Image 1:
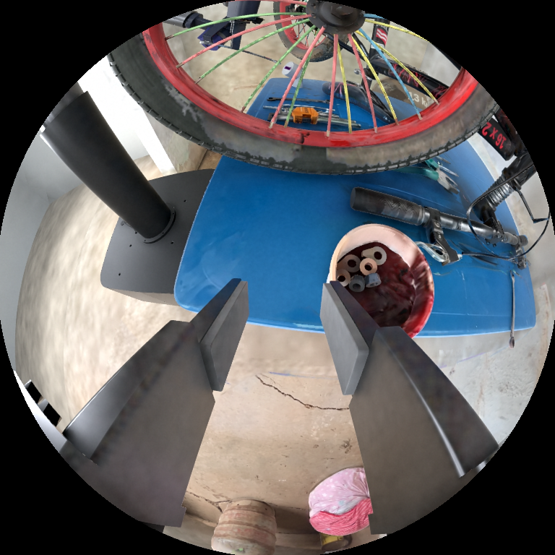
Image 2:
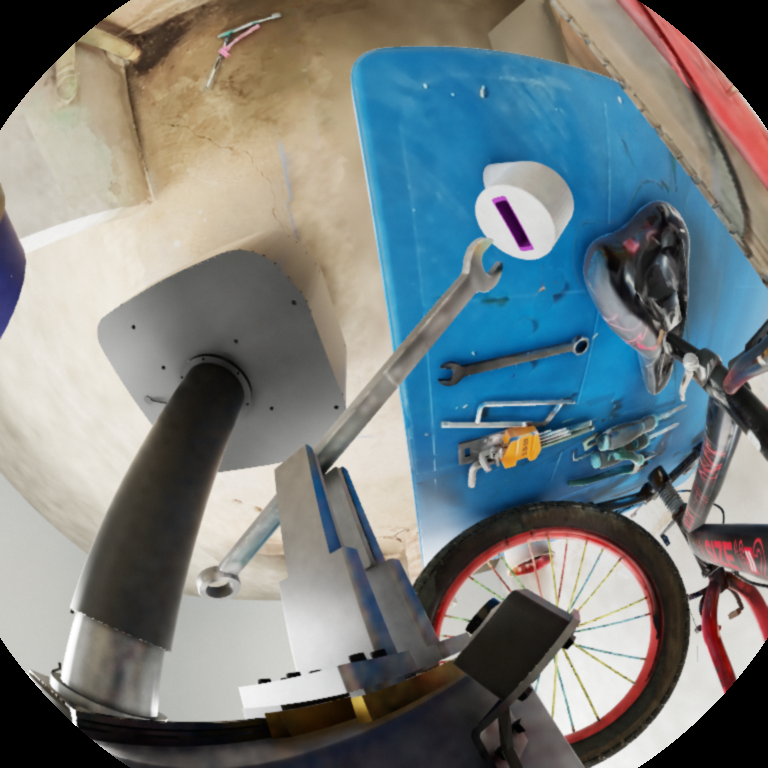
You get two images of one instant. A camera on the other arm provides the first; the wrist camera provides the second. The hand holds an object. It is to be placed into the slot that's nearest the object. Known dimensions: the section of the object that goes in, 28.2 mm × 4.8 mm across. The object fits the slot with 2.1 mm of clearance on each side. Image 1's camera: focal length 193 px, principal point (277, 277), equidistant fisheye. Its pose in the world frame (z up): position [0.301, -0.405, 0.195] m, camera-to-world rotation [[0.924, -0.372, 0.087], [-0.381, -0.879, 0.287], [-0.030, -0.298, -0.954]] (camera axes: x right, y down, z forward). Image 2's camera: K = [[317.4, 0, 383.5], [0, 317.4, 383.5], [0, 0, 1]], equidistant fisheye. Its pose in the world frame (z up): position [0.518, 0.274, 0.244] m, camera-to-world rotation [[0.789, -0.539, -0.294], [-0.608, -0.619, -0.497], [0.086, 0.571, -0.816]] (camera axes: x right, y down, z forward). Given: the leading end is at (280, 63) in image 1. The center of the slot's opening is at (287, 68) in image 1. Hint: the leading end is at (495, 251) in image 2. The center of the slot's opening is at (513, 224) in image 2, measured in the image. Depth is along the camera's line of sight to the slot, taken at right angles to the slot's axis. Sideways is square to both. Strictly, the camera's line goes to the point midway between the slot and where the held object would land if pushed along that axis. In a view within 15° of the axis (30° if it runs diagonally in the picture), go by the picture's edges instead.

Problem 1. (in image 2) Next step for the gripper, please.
Swing the object's tail end 3 degrees toward the viewer, pivoting on its leading end. Roll it 12 degrees anticlockwise, as seen from its tail end. Move the object 1.7 mm to the left and 3.2 mm away from the viewer. Then push it straight in.
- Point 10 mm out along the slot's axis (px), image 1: (284, 66)
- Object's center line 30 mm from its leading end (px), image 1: (271, 59)
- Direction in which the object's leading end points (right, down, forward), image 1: [0.82, -0.20, 0.54]
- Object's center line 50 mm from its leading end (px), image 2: (441, 315)
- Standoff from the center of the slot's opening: 29.7 mm
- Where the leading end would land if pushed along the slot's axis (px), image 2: (518, 223)
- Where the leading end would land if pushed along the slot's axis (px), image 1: (288, 67)
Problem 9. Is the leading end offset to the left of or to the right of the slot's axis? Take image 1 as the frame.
Right
